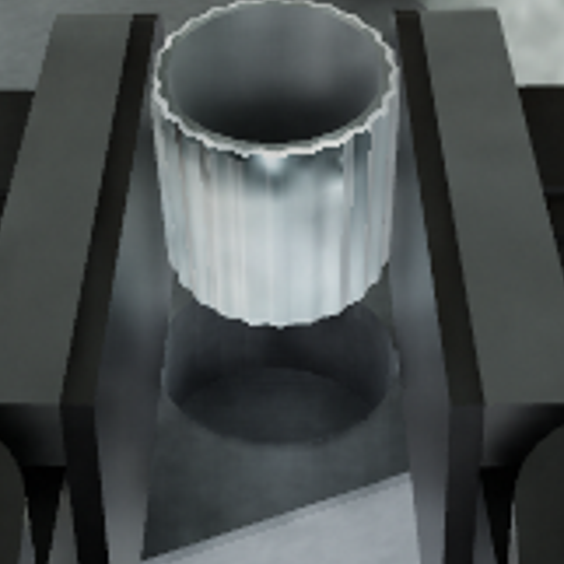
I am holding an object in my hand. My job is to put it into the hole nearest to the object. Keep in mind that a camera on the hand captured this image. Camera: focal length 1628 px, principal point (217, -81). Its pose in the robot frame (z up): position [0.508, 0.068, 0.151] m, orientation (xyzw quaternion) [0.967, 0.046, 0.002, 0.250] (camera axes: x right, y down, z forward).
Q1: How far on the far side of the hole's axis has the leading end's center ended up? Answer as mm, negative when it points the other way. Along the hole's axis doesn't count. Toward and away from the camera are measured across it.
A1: +0.1
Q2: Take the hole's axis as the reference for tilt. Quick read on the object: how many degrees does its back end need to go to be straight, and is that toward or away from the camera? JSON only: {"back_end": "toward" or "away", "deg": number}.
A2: {"back_end": "away", "deg": 6}
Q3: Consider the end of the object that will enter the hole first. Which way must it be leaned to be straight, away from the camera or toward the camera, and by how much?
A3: Toward the camera, 6°
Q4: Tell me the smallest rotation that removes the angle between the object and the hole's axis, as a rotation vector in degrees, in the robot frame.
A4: [-6, -1, -1]
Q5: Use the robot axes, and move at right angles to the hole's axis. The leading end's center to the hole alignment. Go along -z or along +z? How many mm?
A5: +z, 0.1 mm
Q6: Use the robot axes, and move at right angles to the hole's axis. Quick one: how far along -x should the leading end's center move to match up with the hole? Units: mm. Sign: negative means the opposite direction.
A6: +0.1
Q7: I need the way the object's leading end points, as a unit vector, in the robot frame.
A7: [0.13, -0.99, -0.10]
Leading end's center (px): (278, 248)
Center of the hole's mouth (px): (276, 355)
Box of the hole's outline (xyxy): [157, 275, 395, 446]
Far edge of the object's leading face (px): (278, 170)
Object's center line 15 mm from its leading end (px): (274, 80)
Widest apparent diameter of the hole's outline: 238 px
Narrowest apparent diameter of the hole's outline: 171 px
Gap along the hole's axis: 9.8 mm
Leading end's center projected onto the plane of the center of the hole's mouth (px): (278, 354)
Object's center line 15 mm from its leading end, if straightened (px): (278, 65)
